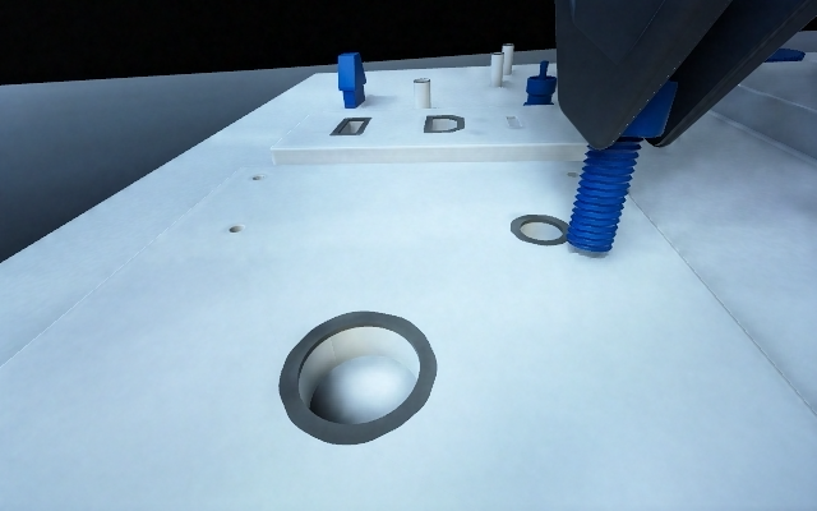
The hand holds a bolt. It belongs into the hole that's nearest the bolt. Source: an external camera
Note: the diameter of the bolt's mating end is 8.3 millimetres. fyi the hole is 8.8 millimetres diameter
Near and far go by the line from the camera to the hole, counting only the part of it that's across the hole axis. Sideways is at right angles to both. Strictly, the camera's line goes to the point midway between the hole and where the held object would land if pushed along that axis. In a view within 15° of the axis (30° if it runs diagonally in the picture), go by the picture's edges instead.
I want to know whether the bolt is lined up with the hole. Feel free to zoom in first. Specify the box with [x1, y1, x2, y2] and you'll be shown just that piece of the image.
[470, 100, 720, 350]
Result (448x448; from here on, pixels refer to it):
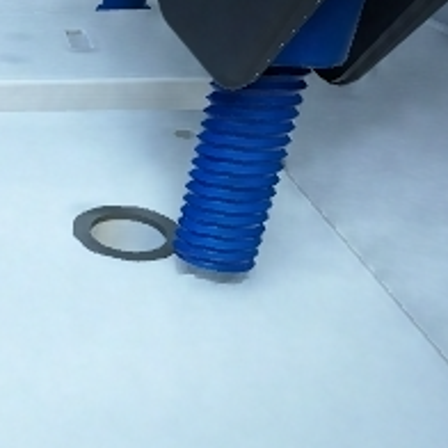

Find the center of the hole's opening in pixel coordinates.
(127, 231)

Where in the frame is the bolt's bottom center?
(211, 256)

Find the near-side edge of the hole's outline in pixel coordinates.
(121, 250)

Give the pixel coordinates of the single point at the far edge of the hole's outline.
(133, 214)

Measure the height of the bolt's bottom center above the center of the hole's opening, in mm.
2

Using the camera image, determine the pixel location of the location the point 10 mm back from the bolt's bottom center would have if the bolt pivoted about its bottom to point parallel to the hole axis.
(234, 171)

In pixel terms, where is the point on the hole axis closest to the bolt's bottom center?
(130, 219)

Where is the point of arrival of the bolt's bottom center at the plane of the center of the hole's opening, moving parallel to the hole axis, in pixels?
(208, 269)

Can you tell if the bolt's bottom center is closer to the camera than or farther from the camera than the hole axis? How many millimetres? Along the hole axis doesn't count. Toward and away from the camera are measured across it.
5 mm closer

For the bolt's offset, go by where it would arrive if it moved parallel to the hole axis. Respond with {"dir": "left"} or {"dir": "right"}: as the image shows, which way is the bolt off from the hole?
{"dir": "right"}

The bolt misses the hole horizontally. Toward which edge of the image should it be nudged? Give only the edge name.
left

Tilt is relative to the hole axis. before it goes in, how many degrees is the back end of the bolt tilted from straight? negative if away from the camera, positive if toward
-12°

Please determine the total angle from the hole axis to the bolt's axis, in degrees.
12
